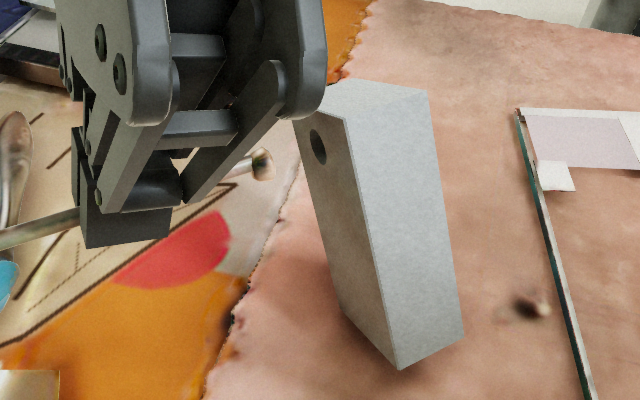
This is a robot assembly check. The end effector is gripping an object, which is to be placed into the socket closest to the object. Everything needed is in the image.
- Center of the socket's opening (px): [317, 147]
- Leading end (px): [270, 162]
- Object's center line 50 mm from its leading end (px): [68, 225]
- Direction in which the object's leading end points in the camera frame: [0.90, -0.31, 0.32]
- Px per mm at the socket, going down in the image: 3.6
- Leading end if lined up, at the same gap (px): [264, 166]
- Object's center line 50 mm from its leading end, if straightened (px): [72, 232]
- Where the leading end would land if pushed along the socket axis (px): [327, 142]
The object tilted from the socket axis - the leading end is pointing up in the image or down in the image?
Down
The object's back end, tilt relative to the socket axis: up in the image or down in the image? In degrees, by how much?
Up, 1.9°
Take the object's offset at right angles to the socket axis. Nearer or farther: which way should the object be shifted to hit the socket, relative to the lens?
Farther
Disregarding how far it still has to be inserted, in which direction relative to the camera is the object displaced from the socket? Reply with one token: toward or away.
toward
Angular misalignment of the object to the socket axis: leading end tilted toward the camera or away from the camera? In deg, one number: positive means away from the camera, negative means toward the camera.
1.4
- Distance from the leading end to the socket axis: 9 mm
